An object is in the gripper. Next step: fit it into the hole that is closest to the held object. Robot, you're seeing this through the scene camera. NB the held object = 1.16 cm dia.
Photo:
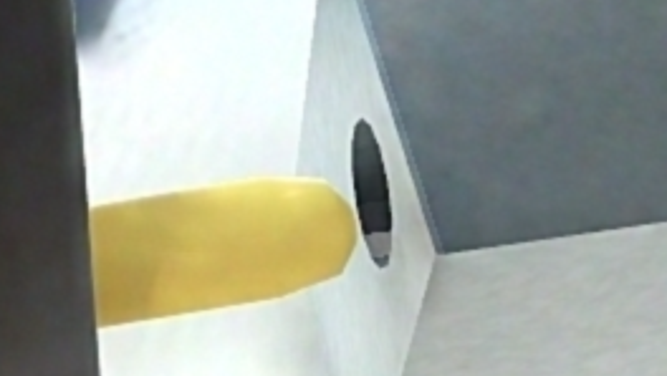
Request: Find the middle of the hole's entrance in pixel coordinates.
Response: (371, 193)

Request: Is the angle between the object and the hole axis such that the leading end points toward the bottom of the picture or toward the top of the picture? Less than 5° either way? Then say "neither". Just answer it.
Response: neither

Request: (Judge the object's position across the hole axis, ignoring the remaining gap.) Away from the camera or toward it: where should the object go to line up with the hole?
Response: Away from it

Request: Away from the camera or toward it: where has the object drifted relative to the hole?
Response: Toward it

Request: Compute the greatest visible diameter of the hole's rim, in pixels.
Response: 150 px

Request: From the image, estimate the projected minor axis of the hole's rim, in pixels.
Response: 34 px

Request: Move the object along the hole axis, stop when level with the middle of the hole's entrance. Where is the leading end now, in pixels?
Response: (386, 218)

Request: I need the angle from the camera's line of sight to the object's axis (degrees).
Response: 79°

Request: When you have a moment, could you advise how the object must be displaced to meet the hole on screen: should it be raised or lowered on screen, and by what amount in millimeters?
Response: Raised, 3 mm

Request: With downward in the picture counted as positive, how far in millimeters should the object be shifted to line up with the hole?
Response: -3 mm
